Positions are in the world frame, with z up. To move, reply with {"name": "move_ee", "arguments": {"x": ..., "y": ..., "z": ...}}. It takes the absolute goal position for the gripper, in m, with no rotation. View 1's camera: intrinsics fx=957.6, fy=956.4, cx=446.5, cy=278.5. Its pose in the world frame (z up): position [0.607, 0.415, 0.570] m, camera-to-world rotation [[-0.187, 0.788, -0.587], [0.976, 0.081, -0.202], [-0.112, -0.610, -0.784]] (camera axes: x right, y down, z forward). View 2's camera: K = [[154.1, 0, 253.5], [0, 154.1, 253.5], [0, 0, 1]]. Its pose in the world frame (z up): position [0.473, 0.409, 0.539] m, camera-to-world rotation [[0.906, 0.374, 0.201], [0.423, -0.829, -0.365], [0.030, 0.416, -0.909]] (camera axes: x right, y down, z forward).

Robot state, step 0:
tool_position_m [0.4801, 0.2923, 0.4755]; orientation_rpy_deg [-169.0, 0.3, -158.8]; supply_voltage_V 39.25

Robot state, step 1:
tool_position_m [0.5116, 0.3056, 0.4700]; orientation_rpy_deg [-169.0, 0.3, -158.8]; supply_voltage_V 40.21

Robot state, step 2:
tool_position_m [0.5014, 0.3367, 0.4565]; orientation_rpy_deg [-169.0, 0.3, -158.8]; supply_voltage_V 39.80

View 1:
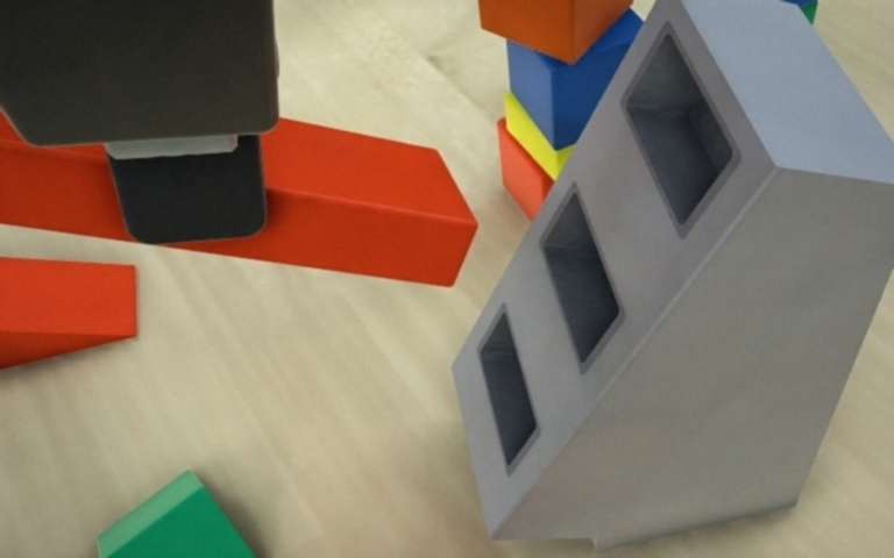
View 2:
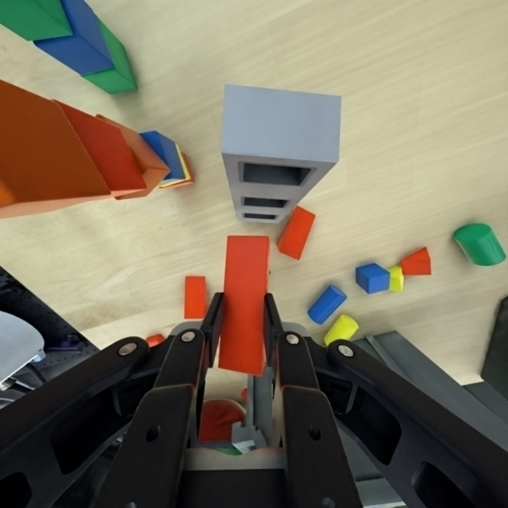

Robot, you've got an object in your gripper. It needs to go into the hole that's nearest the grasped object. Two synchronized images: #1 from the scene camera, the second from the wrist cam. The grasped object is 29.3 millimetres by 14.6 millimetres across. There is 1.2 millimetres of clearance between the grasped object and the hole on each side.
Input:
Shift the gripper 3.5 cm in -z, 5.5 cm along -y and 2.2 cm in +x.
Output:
{"name": "move_ee", "arguments": {"x": 0.5234, "y": 0.2817, "z": 0.4215}}
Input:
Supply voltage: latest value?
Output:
39.80 V
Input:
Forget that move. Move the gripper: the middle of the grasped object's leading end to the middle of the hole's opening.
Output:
{"name": "move_ee", "arguments": {"x": 0.5026, "y": 0.3623, "z": 0.4425}}
